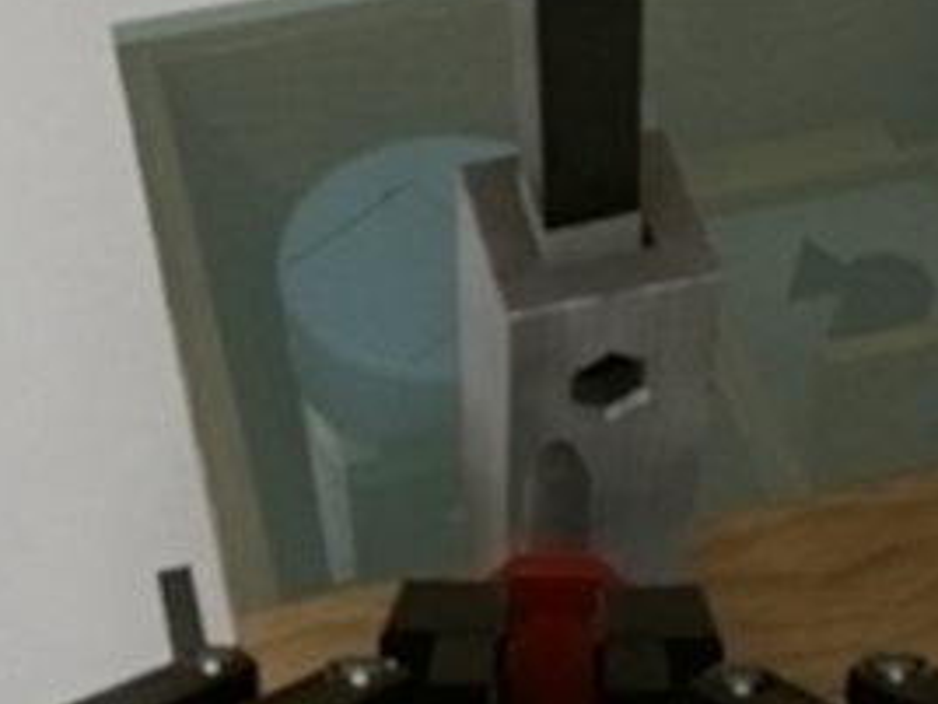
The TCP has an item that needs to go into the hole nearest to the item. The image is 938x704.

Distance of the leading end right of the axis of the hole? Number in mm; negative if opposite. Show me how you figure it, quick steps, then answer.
Leading end at (559, 452), hole at (610, 386)
Gap along the axis ≈ 3.8 mm
Pushed straight in, it lands at (549, 422)
Its miss has a component of 69.6 px left
Scale that way ≈ 10.7 px/mm
Offset = 69.6 / 10.7 = 6.5 mm
Answer: -6.5

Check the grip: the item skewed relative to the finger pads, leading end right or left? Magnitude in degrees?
0°

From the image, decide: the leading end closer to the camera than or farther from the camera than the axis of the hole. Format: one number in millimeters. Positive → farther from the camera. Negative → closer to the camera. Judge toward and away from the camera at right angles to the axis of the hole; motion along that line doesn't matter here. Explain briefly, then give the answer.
Leading end at (559, 452), hole at (610, 386)
Gap along the axis ≈ 3.8 mm
Pushed straight in, it lands at (549, 422)
Its miss has a component of 13.2 px farther from the camera
Scale that way ≈ 6.74 px/mm
Offset = 13.2 / 6.74 = 2.0 mm
Answer: +2.0

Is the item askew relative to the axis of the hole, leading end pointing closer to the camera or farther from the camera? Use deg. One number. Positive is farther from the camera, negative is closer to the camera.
+21
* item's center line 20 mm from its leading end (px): (555, 580)
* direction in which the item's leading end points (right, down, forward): [0.07, -0.65, 0.75]
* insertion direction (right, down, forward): [-0.22, -0.82, 0.52]
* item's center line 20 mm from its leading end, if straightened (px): (617, 622)
